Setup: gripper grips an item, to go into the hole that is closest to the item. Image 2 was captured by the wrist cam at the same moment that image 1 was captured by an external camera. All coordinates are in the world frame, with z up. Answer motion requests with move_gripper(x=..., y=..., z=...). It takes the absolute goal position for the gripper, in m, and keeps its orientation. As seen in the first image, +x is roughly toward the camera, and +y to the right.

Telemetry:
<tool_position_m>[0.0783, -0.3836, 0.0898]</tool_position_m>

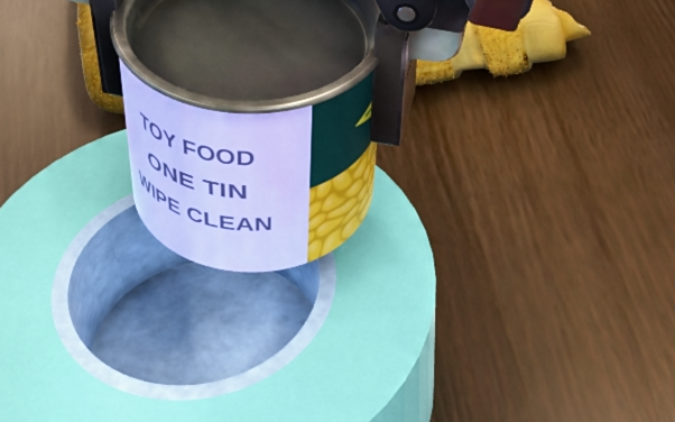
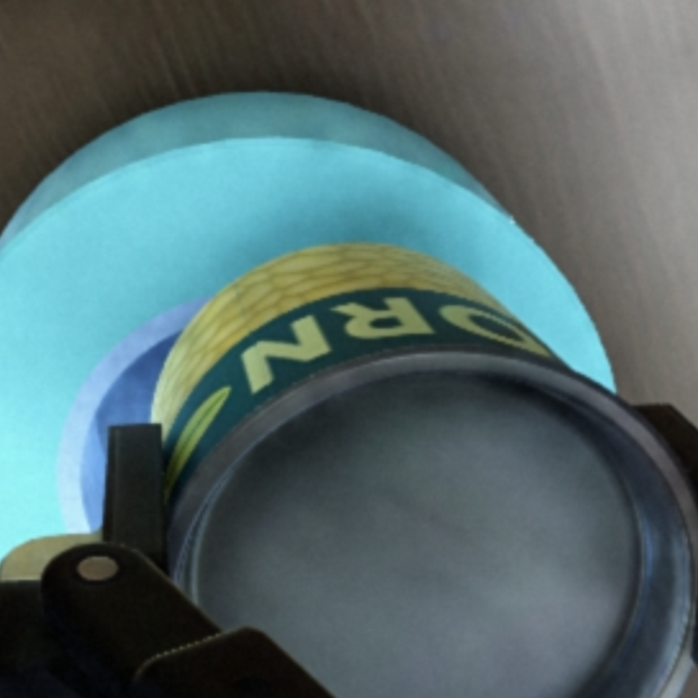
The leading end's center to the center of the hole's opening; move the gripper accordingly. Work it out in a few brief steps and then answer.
Now at [0.0783, -0.3836, 0.0898]
Move by [0.0143, -0.0189, -0.0197]
x: 0.0783 + 0.0143 = 0.0926
y: -0.3836 - 0.0189 = -0.4025
z: 0.0898 - 0.0197 = 0.0701
So: move_gripper(x=0.0926, y=-0.4025, z=0.0701)
